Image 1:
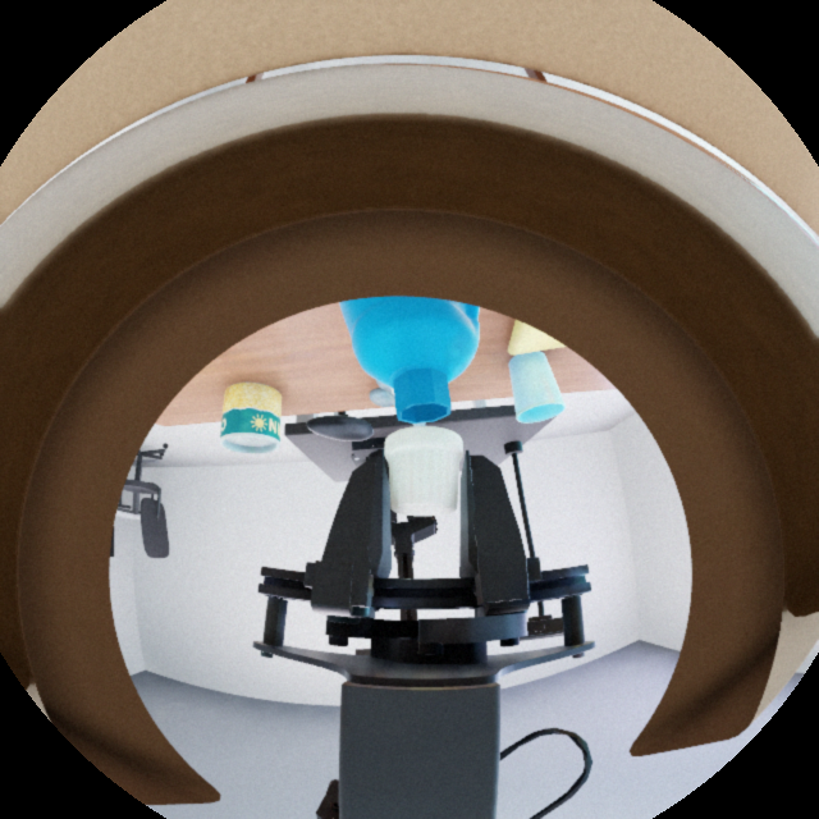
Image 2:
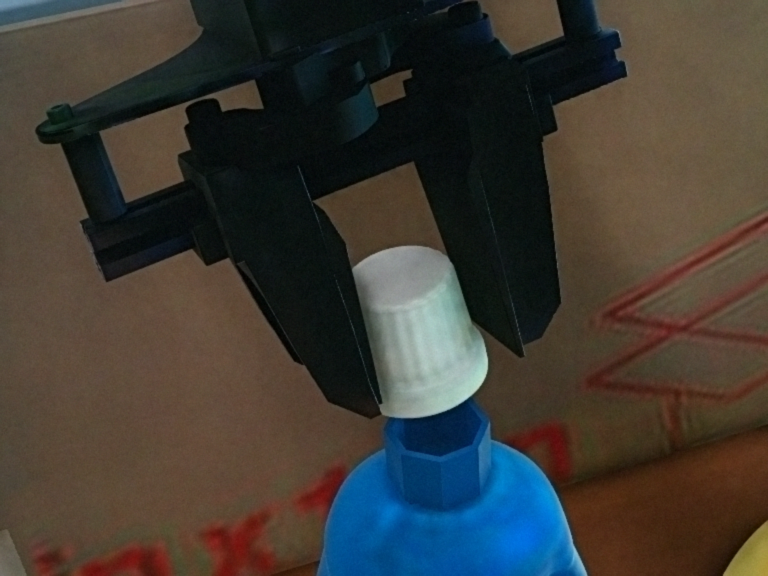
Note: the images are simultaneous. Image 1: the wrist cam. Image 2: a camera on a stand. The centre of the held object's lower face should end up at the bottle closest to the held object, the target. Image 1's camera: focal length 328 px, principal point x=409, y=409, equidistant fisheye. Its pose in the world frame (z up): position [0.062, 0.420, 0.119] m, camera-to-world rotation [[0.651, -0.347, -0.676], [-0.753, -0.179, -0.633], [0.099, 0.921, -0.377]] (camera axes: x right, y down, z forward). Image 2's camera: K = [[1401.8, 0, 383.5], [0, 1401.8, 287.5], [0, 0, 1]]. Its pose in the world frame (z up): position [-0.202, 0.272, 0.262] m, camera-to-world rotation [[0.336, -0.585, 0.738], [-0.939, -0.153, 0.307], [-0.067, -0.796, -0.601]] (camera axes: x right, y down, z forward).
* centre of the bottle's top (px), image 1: x=424, y=413
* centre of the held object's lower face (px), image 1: x=423, y=441
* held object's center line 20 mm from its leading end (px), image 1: x=424, y=499
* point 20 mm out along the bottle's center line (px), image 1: x=430, y=468
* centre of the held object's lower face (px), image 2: x=421, y=376
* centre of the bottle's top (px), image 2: x=436, y=425
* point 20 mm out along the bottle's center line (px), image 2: x=431, y=345
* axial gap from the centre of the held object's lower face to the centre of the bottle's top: 11 mm
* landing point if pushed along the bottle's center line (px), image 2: x=424, y=419
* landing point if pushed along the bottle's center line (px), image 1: x=420, y=411
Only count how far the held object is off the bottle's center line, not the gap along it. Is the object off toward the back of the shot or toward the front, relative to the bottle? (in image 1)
Toward the front
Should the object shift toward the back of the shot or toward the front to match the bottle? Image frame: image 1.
Toward the back
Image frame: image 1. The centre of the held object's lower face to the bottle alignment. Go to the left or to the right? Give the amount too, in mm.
right, 1 mm
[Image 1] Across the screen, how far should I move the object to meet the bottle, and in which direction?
1 mm to the right
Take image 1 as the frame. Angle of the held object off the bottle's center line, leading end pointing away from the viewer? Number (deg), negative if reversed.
+6
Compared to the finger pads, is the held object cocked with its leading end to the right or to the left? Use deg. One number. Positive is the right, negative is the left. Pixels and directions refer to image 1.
0
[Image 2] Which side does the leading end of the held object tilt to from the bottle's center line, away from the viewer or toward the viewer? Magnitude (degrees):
toward, 3 degrees
